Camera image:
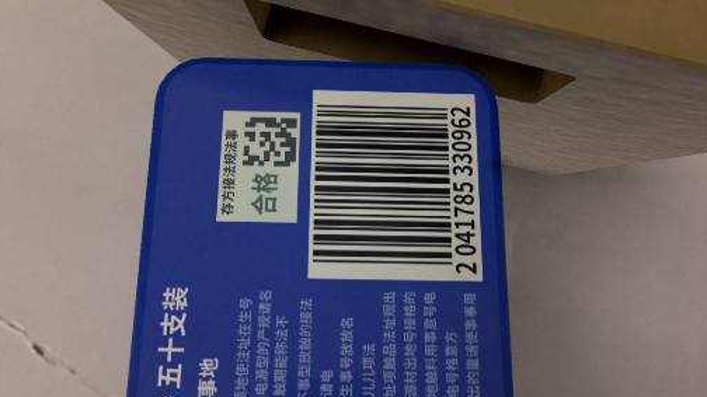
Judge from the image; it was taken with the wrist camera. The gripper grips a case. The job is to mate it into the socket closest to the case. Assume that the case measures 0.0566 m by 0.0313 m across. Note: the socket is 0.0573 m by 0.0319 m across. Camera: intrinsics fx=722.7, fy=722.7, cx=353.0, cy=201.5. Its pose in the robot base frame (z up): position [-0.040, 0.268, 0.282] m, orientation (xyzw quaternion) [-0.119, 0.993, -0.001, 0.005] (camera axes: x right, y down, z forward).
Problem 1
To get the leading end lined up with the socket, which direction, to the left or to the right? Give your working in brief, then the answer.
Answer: Leading end at (328, 95), socket at (403, 56)
Gap along the axis ≈ 10.3 mm
Pushed straight in, it lands at (341, 41)
Its miss has a component of 64.2 px to the left
Scale that way ≈ 5.44 px/mm
Offset = 64.2 / 5.44 = 11.8 mm
Answer: right

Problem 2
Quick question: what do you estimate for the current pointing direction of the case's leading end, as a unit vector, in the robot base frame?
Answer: [0.22, -0.93, -0.29]

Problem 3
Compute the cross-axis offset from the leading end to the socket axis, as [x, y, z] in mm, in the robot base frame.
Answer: [-11.8, 0.0, -0.4]

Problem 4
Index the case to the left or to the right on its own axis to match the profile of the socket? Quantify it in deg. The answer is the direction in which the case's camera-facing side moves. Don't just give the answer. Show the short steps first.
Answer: Across its leading end, its midline runs from (193, 91) to (461, 99)
Matched to the socket, that would run from (193, 92) to (461, 98)
So it's rolled about 1° to the right
Answer: 1 degree left

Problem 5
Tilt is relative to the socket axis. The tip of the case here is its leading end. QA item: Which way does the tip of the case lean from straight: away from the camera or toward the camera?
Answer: The tip leans 18° away from the camera.

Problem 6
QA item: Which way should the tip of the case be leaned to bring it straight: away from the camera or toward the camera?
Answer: The tip should be leaned 18° toward the camera.

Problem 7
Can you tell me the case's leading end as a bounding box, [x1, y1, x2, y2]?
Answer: [177, 50, 478, 131]

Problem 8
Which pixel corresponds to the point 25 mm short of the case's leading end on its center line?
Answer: (325, 226)

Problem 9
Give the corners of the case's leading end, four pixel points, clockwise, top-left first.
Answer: (177, 50), (478, 59), (447, 131), (205, 125)

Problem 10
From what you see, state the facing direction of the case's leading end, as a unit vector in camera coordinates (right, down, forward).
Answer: [0.01, -0.96, 0.29]

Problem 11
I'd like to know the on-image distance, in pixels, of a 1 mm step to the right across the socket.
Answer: 5.4

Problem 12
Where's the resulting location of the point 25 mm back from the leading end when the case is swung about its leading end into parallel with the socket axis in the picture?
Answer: (296, 227)
